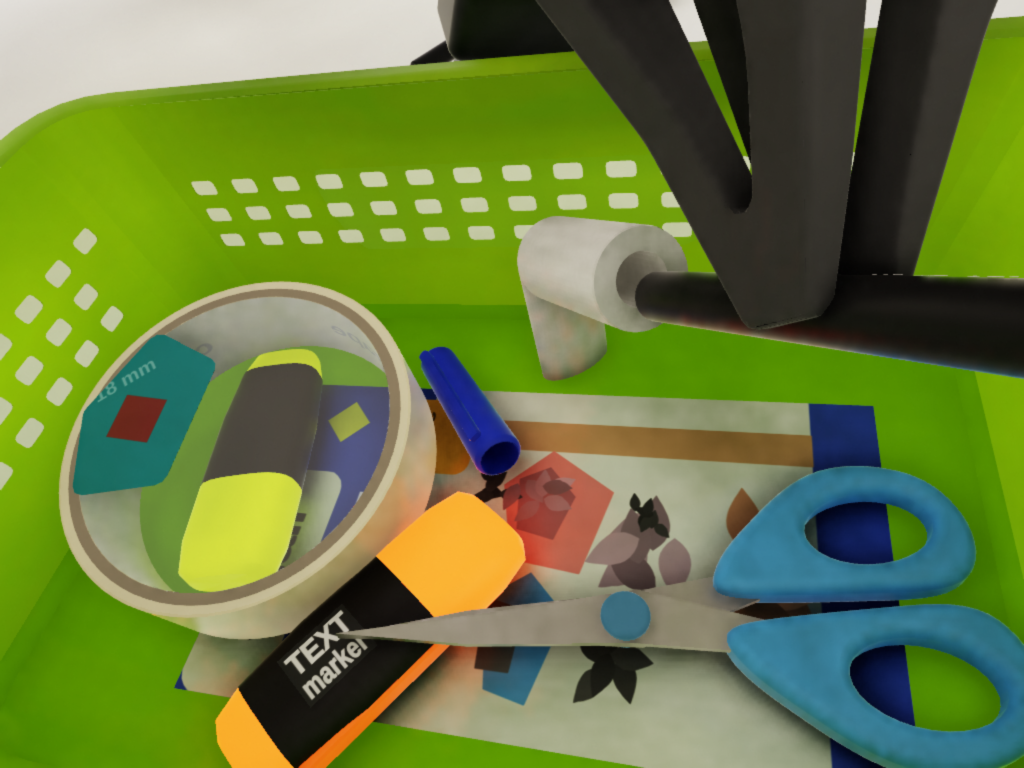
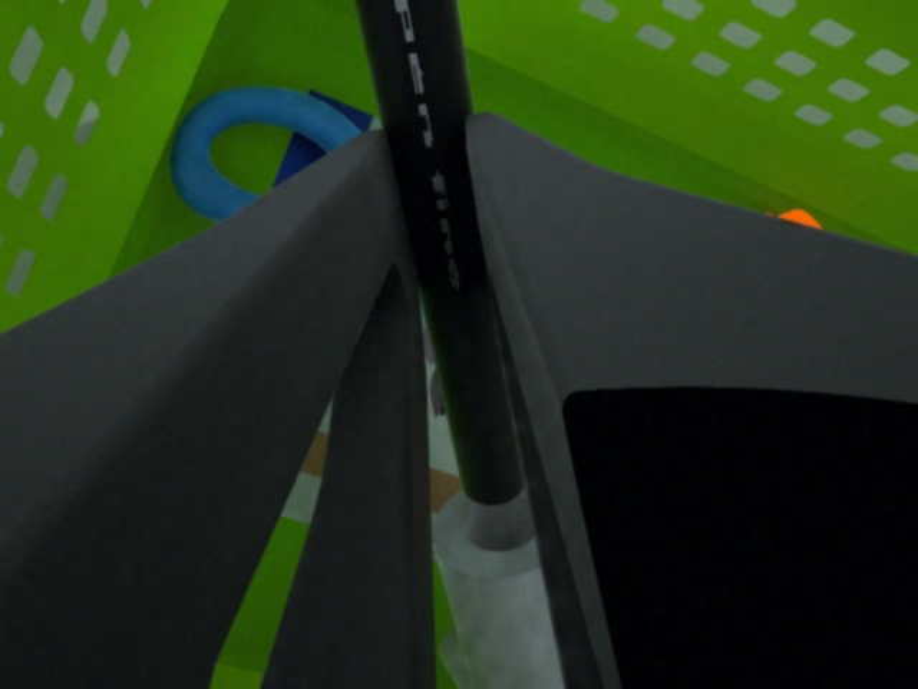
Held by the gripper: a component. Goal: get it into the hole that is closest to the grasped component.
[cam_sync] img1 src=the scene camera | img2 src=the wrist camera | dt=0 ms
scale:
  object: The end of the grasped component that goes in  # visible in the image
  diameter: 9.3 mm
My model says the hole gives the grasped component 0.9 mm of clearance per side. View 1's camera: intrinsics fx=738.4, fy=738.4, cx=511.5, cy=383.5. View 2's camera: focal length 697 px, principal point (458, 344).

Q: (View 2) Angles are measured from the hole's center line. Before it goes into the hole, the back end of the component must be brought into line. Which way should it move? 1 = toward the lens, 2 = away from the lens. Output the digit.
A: 2
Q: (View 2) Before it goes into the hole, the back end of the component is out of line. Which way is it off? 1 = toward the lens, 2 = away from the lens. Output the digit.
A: 1
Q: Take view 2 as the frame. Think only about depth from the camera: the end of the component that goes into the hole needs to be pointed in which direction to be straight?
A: Toward the camera
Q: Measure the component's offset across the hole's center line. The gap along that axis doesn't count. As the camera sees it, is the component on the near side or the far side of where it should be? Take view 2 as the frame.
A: the far side
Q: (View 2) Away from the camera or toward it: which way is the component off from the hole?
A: away
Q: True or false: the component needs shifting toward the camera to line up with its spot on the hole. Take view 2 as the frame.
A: True
